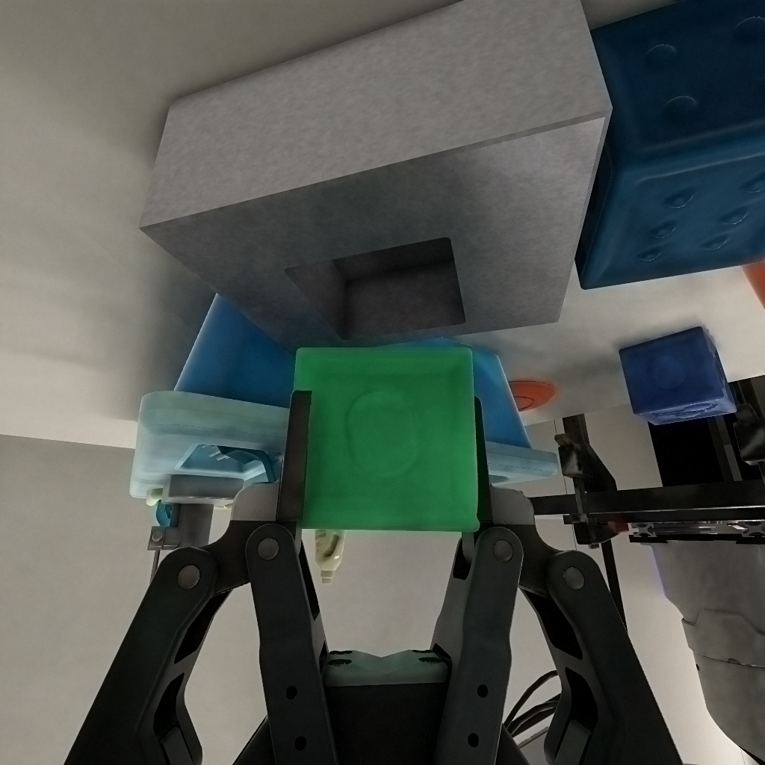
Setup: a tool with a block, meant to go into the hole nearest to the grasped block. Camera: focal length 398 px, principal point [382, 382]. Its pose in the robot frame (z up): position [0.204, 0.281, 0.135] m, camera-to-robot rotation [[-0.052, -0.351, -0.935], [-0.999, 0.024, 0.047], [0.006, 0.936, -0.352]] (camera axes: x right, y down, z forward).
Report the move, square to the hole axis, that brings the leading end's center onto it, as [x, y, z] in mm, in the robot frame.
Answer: [8.8, -0.2, 0.0]

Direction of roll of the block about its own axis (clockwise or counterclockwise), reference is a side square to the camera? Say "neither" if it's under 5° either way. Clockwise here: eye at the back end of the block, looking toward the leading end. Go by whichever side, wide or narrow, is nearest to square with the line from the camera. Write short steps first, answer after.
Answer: Across its leading end, its midline runs from [313, 372] to [460, 372]
Square to the camera, that would run from [313, 371] to [459, 373]
So it's rolled about 2° counterclockwise
=> neither

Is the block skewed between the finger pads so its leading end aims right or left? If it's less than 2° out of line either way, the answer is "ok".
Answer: ok

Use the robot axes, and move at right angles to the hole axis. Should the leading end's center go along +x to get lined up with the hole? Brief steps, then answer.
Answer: Move right ≈ -0.2 mm, along [-0.04, -1.00, 0.00]
Move farther from the camera ≈ -8.8 mm, along [-1.00, 0.04, 0.00]
x: -0.2 × -0.04 + -8.8 × -1.0 = 8.8 mm
=> yes

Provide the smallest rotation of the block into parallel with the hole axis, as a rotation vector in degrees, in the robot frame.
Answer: [2, 4, 0]

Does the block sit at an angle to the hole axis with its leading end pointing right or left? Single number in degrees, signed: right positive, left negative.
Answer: 1

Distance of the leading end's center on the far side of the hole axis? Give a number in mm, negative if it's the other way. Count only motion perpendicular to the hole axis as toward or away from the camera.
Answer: 8.8

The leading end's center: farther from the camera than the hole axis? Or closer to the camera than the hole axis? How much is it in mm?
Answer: farther, 8.8 mm

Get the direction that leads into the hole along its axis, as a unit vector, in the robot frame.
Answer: [0.00, 0.00, -1.00]

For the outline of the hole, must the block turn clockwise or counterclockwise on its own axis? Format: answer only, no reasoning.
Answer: counterclockwise

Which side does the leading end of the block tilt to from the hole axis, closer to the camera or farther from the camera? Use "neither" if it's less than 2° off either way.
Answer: closer

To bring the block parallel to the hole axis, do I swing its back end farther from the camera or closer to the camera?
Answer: closer

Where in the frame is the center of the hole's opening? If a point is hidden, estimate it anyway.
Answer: [385, 299]

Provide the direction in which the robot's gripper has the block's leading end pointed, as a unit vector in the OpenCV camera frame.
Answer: [0.02, -0.96, 0.28]

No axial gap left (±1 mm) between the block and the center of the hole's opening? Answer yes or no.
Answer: no

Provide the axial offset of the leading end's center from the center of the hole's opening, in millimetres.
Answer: 26.0 mm

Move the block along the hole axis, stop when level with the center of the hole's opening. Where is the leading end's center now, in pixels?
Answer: [385, 311]

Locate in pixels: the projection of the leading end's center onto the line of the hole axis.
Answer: [385, 363]

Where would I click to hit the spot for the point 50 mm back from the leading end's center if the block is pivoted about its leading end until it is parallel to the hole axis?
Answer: [387, 513]
